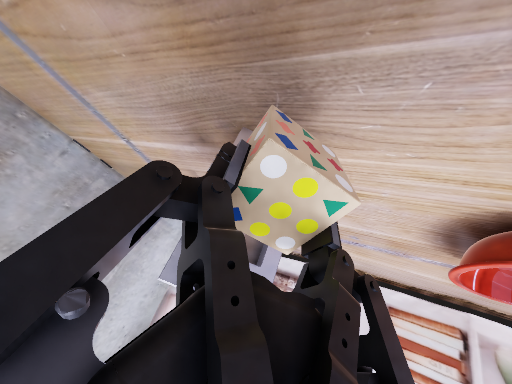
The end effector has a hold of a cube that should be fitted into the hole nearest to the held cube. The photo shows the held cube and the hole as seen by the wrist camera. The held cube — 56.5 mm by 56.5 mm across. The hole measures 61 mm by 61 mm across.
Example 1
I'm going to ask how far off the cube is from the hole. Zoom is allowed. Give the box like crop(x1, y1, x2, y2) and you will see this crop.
crop(170, 130, 350, 310)
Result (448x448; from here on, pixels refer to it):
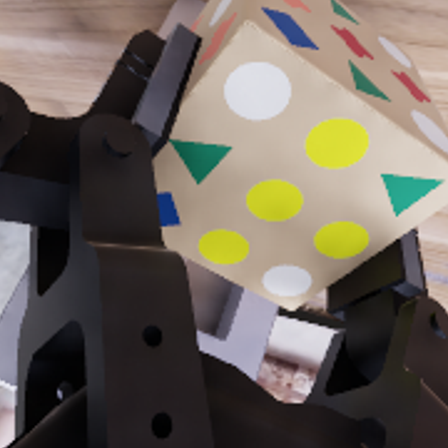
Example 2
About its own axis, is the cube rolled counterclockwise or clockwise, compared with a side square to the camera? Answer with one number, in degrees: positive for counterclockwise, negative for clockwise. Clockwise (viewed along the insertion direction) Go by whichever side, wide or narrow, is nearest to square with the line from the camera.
+23
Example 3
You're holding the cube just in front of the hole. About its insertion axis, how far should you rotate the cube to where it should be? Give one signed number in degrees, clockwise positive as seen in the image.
+4°
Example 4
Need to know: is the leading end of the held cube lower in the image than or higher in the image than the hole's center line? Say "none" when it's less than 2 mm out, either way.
none
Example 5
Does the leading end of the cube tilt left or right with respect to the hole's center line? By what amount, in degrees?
left, 22°
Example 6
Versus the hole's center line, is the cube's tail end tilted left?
no
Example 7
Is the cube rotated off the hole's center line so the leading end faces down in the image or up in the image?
down
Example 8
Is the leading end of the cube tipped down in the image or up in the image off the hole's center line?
down
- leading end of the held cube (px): (211, 190)
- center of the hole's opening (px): (180, 230)
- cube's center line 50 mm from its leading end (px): (332, 63)
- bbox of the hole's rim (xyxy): [66, 131, 276, 342]
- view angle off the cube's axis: 54°
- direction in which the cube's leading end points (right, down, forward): [-0.56, 0.63, 0.54]
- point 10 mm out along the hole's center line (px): (185, 223)
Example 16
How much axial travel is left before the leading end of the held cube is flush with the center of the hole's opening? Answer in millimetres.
Can't tell exactly from this far: about 45 to 64 mm. A closer look would help.
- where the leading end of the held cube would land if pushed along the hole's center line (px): (182, 229)
